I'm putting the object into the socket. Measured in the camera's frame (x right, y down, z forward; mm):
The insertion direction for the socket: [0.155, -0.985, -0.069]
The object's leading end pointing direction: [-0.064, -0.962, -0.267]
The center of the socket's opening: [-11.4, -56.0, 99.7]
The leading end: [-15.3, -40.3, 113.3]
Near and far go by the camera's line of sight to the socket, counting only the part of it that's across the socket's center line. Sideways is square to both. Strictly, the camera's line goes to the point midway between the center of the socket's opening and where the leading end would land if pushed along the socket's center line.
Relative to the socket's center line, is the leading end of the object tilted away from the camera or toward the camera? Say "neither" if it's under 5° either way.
Toward
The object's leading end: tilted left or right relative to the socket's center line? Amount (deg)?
Left, 14°
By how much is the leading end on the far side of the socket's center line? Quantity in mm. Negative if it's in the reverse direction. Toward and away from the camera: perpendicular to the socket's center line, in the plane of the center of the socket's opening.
12.5
